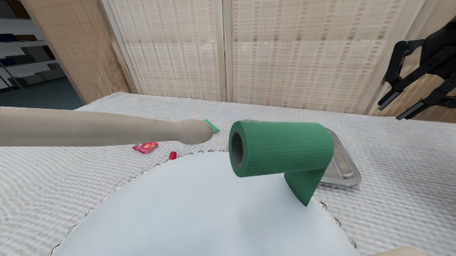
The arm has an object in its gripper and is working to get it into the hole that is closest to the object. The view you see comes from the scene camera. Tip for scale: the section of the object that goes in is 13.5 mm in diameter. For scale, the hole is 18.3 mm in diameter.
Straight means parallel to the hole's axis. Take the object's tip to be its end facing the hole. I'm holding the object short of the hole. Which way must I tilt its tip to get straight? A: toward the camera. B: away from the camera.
B
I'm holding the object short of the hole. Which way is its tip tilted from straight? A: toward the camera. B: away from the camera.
A
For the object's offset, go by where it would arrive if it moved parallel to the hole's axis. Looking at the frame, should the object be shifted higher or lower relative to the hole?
Lower
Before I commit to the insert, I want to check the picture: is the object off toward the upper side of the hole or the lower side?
It's off toward the upper side in the picture.
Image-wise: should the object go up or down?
Down
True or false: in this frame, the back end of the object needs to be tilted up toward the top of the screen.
False
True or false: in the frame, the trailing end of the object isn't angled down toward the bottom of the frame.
True
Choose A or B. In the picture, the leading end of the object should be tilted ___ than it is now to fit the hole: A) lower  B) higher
B
